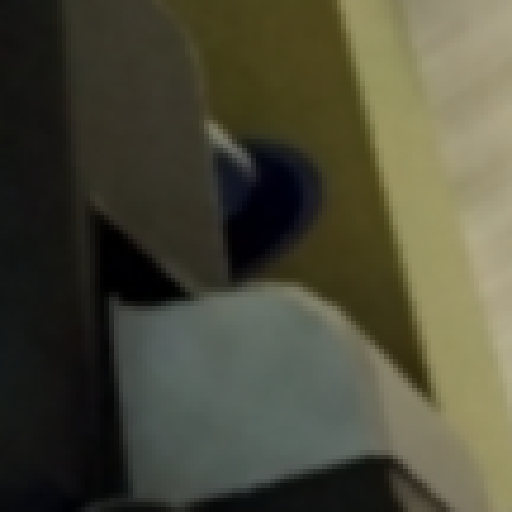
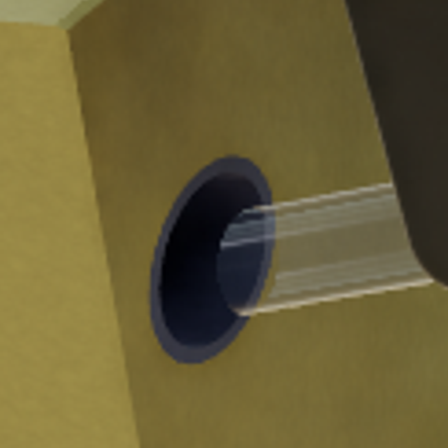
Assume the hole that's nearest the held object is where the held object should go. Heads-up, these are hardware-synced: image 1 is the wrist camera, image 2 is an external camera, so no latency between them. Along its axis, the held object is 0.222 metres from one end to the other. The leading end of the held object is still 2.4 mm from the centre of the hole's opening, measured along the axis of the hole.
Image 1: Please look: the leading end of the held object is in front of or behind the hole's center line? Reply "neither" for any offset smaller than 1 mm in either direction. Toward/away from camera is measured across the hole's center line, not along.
neither
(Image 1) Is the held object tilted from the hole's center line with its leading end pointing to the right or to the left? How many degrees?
10° right
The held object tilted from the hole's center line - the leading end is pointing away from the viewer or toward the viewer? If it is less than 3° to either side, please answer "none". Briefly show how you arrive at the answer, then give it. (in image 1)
Leading end at (189, 195)
10 mm back along its center line: (121, 133)
If it were straight, that would be at (134, 99)
The difference has a component of 19.6 px toward the viewer
At about 11.09 px/mm, that's 19.6 / 11.09 = 1.8 mm
Its tail end leans asin(1.8 / 10) = 10° that way, so its leading end points away from the viewer
=> Away
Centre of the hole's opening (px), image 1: (203, 216)
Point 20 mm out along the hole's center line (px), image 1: (92, 19)
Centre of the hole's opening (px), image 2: (213, 259)
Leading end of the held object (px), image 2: (248, 261)
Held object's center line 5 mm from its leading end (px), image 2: (319, 248)
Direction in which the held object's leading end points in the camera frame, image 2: [-0.85, 0.12, 0.52]
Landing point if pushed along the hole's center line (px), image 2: (214, 257)
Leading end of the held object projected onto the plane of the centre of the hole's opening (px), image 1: (201, 217)
